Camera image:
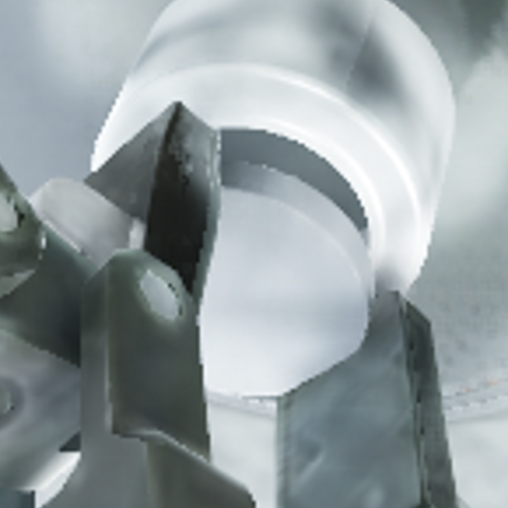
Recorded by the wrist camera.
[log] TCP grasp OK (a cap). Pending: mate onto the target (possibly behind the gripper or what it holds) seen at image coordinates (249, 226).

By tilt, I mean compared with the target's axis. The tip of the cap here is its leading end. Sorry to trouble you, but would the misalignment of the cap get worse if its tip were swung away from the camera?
No
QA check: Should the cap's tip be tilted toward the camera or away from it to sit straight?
The tip should be tilted 3° away from the camera.
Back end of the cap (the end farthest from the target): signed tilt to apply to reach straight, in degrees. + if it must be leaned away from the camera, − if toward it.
-3°
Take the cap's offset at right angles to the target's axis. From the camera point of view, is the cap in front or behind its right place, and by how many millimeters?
Behind, 4.0 mm
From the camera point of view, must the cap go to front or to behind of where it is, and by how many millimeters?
To front, 4.0 mm
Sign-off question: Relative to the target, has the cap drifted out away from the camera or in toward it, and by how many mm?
Out away from the camera, 4.0 mm
